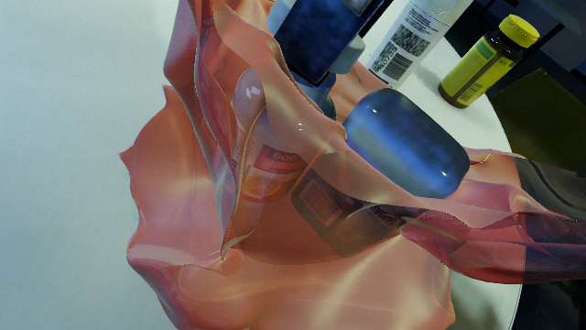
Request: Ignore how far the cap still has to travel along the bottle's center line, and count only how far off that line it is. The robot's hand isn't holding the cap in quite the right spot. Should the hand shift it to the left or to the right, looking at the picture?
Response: It should shift it to the right.
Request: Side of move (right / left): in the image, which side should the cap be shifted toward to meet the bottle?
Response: Right
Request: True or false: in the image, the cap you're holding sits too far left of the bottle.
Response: True
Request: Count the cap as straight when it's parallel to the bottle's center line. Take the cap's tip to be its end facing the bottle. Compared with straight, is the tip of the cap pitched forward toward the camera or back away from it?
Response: The tip is pitched forward toward the camera.
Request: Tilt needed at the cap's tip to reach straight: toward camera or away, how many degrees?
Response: Away, 11°
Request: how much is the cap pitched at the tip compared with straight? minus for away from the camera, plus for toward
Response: +11°
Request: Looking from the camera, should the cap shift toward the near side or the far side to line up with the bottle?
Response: Far side
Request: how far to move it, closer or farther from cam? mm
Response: farther, 10 mm
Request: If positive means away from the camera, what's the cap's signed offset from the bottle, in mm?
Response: -10 mm
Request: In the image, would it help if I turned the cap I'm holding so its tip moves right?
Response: Yes
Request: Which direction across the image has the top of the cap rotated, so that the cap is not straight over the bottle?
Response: Right
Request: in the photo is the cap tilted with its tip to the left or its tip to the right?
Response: left
